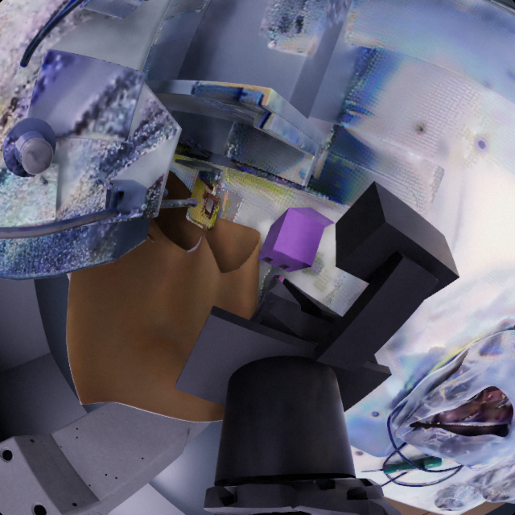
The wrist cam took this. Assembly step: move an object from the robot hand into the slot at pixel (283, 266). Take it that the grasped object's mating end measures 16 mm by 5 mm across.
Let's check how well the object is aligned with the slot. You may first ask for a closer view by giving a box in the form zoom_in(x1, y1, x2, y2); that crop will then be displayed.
zoom_in(230, 220, 330, 320)
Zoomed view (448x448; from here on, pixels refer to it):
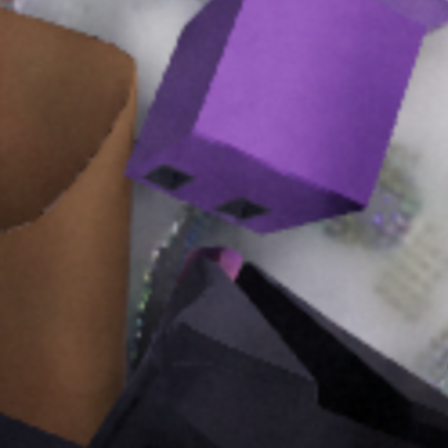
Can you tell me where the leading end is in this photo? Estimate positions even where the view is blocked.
(216, 250)
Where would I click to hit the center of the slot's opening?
(241, 209)
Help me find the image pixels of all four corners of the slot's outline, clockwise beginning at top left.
(215, 208), (241, 199), (268, 211), (241, 219)
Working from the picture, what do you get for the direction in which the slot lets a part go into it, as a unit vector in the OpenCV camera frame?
[0.36, -0.91, 0.21]
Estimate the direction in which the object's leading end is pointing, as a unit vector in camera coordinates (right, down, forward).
[0.36, -0.91, 0.21]
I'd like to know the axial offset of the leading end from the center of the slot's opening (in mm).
10.9
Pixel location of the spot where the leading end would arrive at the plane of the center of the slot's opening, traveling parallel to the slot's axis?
(236, 198)
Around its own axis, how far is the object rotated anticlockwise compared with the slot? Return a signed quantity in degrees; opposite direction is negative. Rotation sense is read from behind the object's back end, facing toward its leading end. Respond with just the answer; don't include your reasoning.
-8
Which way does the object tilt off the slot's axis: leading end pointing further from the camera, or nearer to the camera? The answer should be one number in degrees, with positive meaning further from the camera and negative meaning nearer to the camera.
0
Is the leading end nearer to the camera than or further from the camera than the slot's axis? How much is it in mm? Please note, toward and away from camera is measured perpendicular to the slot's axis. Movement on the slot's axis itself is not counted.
Hard to tell from this view: somewhere between 19.0 mm nearer and 5.0 mm nearer. A closer look or another angle would help.
